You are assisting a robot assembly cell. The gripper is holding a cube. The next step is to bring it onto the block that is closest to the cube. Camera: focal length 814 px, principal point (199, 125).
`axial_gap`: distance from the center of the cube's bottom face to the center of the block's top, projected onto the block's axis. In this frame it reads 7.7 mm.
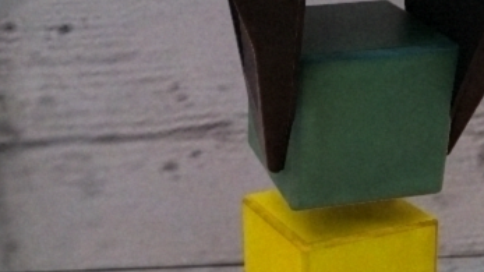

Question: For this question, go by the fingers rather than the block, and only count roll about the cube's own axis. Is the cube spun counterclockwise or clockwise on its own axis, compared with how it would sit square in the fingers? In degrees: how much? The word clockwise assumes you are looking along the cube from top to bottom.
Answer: counterclockwise, 3°
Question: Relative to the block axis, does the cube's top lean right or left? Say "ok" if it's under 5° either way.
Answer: ok
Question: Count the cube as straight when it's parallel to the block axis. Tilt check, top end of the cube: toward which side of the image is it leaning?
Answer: Right
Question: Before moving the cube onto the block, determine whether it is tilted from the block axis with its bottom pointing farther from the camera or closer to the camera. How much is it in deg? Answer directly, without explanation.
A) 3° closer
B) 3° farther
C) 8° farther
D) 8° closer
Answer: C
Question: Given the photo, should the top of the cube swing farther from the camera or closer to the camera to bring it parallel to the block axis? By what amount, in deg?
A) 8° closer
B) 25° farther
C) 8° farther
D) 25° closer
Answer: C
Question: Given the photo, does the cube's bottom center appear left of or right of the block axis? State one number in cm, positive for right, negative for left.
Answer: 0.08
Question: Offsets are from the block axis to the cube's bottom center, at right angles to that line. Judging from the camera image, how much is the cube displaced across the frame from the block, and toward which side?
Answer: 0.8 mm toward the right
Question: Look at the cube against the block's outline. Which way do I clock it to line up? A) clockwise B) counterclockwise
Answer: B
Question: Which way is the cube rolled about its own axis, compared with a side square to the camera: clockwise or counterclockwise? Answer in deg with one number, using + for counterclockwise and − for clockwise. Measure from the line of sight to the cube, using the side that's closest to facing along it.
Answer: 23
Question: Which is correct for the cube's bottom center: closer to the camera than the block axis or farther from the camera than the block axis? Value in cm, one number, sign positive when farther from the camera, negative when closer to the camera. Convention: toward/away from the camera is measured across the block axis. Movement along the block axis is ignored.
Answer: -0.01
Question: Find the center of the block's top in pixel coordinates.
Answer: (335, 205)
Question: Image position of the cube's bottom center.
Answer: (338, 168)
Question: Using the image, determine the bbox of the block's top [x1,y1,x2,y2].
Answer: [240, 171, 440, 246]
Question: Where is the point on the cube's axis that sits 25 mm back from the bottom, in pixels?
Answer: (346, 46)
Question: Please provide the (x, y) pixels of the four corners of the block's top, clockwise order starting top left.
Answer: (240, 194), (360, 171), (440, 217), (303, 246)
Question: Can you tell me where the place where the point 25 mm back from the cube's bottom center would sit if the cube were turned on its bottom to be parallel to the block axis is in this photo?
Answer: (338, 41)
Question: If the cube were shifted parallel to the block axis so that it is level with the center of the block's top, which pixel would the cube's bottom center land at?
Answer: (339, 205)
